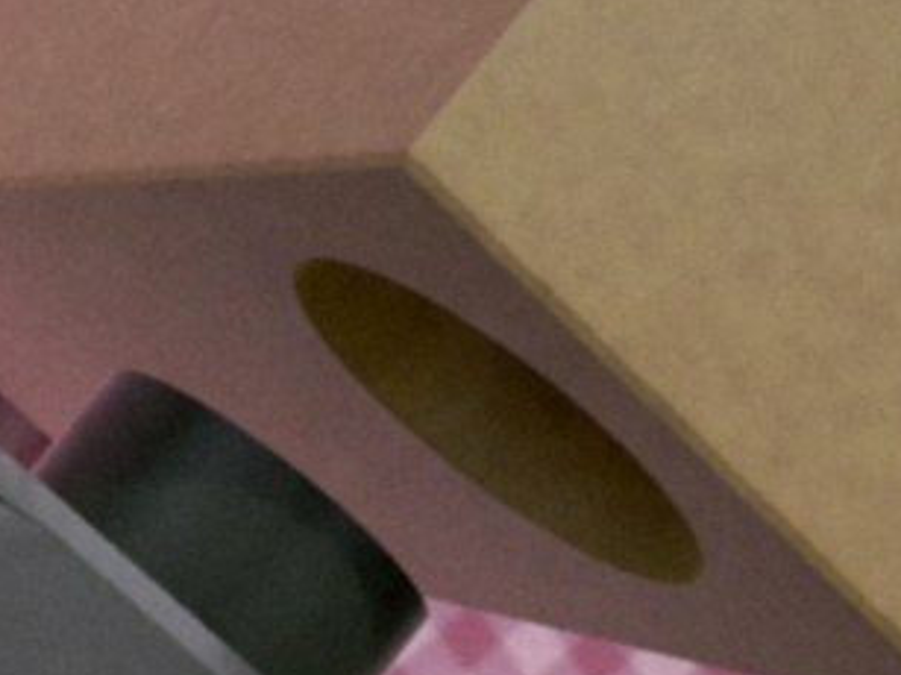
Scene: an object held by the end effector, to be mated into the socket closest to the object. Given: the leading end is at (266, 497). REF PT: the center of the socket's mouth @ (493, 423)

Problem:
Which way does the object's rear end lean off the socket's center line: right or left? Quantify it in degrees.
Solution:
0°

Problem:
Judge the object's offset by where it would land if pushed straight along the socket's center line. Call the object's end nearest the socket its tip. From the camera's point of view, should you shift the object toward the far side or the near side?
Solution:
The near side

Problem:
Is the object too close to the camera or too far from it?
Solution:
Too far

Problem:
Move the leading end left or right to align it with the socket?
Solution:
right

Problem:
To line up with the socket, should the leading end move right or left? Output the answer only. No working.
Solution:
right
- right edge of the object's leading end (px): (425, 622)
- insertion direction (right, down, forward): [0.63, -0.77, 0.09]
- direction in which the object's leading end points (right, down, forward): [0.63, -0.77, 0.09]
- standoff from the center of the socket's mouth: 10.2 mm
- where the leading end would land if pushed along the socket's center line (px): (385, 350)
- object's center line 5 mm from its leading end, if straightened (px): (207, 570)
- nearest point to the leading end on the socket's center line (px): (372, 573)
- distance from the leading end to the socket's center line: 7.1 mm
